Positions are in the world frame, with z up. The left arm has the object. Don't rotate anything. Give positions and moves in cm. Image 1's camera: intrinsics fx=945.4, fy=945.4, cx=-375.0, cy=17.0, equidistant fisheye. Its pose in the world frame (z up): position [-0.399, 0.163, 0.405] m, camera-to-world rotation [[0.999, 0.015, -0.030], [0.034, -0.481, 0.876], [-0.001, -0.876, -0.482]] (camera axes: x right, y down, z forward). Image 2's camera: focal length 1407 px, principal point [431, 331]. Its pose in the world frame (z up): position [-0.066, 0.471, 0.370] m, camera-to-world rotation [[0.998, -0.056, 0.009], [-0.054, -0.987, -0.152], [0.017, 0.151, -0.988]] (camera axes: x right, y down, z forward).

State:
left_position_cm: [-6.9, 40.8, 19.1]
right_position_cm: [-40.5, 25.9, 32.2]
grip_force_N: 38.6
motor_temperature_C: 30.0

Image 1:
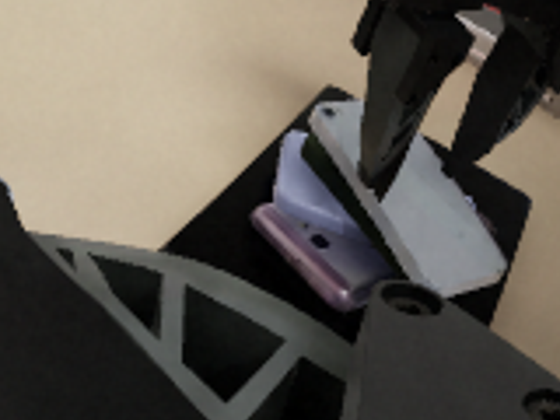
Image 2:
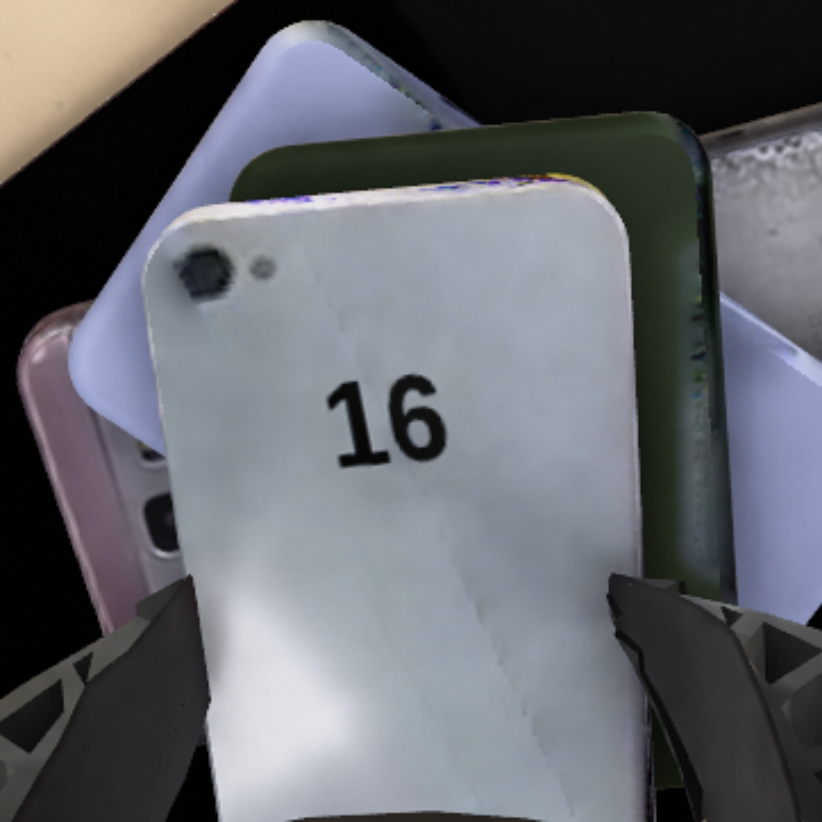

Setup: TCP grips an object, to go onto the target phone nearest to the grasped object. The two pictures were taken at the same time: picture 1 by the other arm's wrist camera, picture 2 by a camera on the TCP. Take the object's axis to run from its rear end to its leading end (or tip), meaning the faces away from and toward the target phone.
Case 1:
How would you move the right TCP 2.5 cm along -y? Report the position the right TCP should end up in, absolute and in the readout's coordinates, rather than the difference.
[-40.5, 23.4, 32.2]
